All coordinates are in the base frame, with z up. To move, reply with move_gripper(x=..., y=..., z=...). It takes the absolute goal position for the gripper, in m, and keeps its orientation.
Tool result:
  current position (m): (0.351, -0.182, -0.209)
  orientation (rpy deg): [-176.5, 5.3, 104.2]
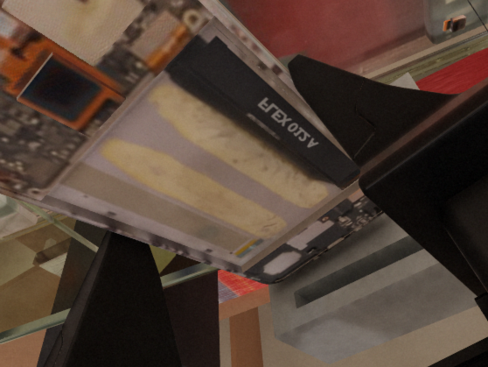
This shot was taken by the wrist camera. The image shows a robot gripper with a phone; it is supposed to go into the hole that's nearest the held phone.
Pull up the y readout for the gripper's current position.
-0.182

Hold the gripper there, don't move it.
move_gripper(x=0.351, y=-0.182, z=-0.209)
